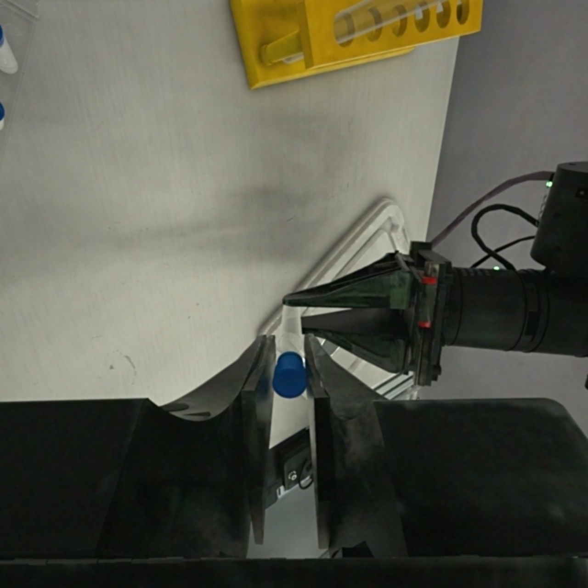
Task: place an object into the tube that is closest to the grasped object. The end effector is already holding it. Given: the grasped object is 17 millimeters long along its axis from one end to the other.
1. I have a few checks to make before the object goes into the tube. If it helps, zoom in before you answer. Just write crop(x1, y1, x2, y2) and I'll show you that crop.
crop(240, 280, 350, 390)
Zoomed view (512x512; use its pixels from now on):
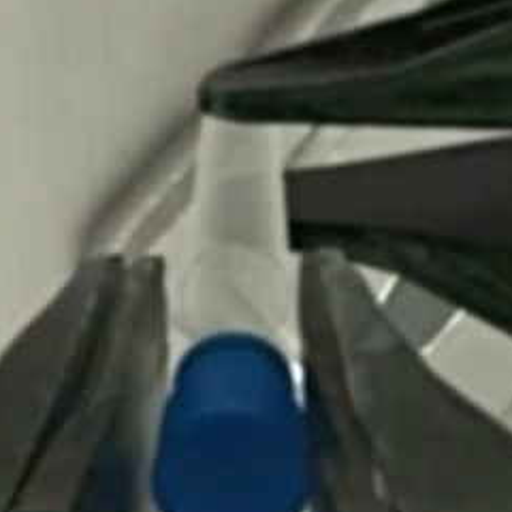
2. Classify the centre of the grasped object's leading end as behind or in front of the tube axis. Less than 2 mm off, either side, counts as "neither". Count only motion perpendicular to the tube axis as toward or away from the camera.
In front
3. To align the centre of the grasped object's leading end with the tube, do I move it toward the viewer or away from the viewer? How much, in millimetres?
Away, 5 mm
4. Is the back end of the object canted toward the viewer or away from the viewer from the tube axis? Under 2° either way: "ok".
Away
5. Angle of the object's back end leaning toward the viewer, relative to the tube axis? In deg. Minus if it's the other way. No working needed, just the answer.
-3
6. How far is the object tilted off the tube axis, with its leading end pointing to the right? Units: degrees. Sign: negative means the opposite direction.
0
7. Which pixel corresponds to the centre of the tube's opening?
(236, 296)
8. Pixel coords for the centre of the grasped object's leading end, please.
(234, 378)
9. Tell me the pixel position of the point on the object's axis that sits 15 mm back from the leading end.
(231, 471)
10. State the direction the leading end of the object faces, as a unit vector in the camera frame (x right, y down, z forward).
[0.01, -0.30, 0.95]
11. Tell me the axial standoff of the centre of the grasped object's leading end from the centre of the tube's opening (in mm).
29 mm
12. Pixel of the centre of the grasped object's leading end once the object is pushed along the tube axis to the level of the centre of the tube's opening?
(237, 257)
